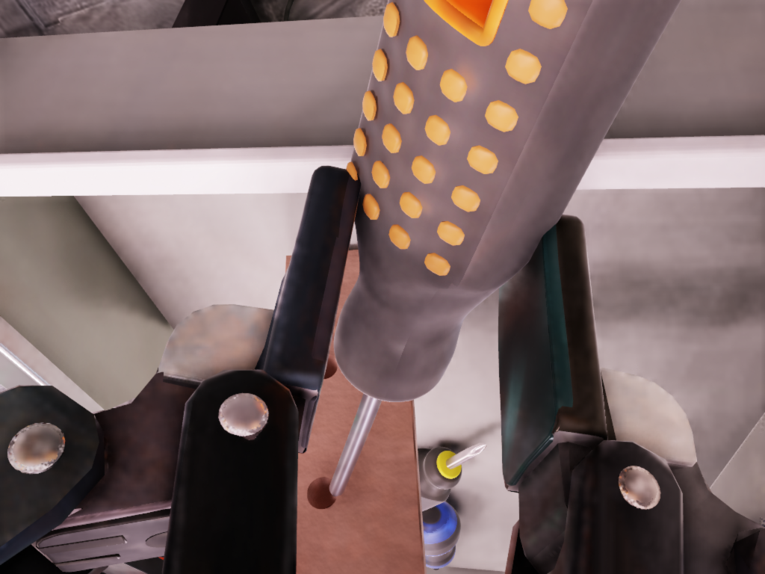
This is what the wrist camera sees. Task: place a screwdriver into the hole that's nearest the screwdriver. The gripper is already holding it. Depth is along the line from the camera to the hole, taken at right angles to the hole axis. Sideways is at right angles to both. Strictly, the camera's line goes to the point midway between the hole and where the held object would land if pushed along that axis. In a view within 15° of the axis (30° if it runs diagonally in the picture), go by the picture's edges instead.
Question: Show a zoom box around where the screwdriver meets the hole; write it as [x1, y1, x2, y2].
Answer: [270, 440, 400, 570]
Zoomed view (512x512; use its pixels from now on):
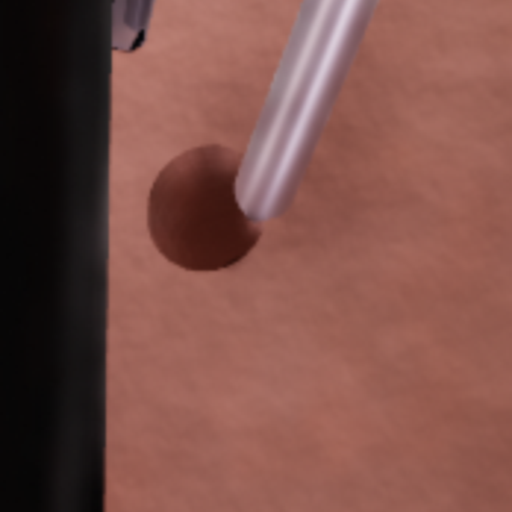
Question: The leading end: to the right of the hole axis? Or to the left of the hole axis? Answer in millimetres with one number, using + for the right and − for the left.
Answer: 3.0
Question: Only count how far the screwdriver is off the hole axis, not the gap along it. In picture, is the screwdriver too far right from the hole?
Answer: Yes
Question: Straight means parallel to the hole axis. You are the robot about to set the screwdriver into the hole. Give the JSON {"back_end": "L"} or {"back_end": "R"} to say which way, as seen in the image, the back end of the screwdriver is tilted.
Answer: {"back_end": "R"}
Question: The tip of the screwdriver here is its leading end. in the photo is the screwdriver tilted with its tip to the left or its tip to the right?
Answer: left
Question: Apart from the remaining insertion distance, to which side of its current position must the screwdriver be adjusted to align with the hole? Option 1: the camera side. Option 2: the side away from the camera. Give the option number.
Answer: 2
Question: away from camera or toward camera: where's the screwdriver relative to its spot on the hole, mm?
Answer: toward camera, 5.3 mm
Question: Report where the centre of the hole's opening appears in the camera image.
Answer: (207, 207)
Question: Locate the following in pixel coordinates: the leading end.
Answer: (255, 212)
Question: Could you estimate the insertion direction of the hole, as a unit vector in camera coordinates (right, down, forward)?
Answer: [0.08, 0.57, 0.82]
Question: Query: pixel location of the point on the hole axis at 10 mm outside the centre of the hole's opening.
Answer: (186, 163)
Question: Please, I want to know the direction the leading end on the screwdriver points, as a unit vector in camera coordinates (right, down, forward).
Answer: [-0.20, 0.62, 0.76]
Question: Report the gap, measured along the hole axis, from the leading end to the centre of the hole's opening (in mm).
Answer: 8.9 mm
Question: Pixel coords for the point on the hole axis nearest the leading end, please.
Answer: (188, 168)
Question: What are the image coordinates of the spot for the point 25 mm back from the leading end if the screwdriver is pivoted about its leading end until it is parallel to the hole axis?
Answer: (200, 88)
